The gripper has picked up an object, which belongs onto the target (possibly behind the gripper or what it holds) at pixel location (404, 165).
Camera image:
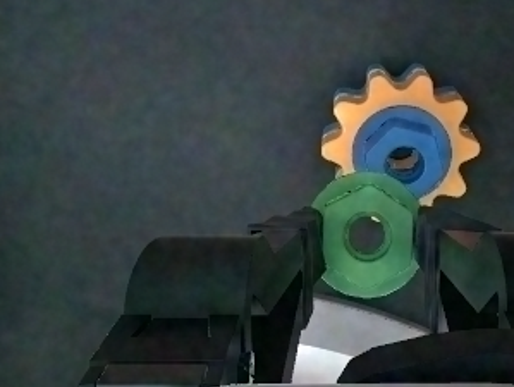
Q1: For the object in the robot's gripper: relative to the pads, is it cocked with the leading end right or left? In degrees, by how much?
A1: 1° left

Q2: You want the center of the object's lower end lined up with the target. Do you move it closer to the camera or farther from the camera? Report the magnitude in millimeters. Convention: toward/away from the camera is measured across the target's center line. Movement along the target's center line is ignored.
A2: 7 mm closer

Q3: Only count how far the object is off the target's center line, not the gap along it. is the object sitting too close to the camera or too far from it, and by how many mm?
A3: too far from the camera, 7 mm

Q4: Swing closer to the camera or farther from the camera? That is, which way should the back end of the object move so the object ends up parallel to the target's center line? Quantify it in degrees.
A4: 21° farther
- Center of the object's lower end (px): (366,232)
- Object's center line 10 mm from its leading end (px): (367,235)
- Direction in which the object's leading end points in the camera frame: [-0.01, 0.20, 0.98]
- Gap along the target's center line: 30 mm
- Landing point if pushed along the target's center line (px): (363,191)
